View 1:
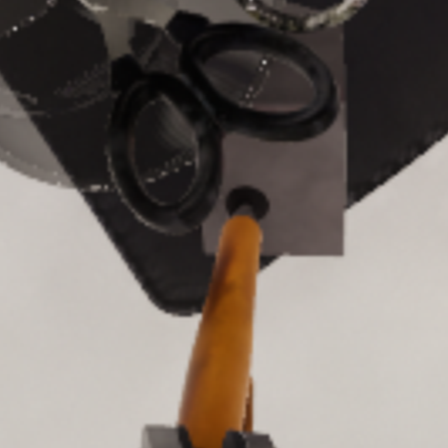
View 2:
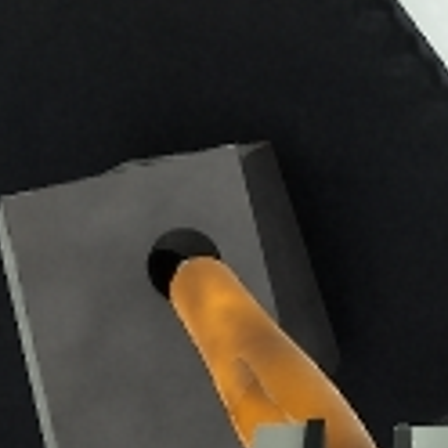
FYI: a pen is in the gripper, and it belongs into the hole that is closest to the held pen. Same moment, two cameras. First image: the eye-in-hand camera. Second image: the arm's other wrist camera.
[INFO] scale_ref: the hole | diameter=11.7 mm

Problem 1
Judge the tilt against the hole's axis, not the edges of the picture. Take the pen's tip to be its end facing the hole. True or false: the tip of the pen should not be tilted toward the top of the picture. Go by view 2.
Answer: True
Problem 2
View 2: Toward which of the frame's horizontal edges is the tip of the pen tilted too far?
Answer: Toward the top edge
